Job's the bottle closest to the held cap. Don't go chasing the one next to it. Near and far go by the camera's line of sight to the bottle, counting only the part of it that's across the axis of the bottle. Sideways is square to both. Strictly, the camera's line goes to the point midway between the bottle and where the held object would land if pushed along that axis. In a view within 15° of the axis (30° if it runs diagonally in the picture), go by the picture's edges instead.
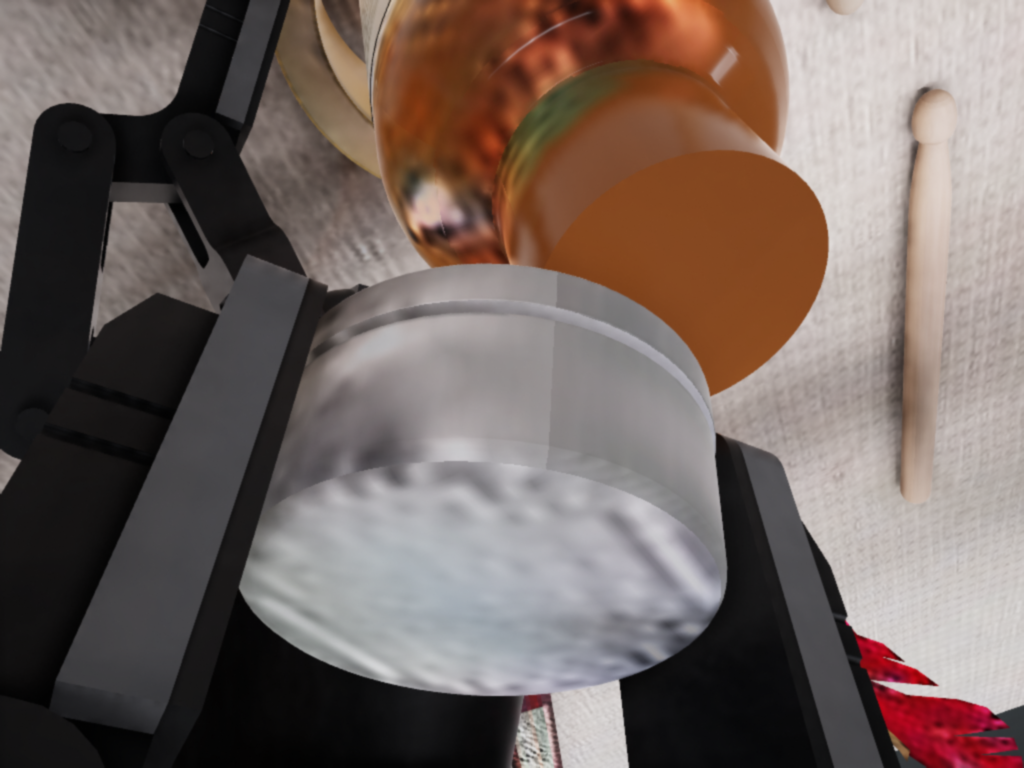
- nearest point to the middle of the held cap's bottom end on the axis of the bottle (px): (729, 366)
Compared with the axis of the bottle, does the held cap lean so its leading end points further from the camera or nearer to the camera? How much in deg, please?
nearer, 1°
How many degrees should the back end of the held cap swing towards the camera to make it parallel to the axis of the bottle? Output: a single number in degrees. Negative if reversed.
1
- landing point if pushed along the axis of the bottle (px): (473, 349)
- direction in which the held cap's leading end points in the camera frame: [0.03, -0.74, 0.67]
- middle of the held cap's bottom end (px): (495, 426)
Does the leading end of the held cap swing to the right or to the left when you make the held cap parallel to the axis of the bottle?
left
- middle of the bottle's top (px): (683, 297)
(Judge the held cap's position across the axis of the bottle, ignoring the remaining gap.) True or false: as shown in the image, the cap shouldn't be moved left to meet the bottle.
True
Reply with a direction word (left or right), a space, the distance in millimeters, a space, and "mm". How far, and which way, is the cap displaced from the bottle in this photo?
left 23.1 mm
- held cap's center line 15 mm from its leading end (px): (487, 565)
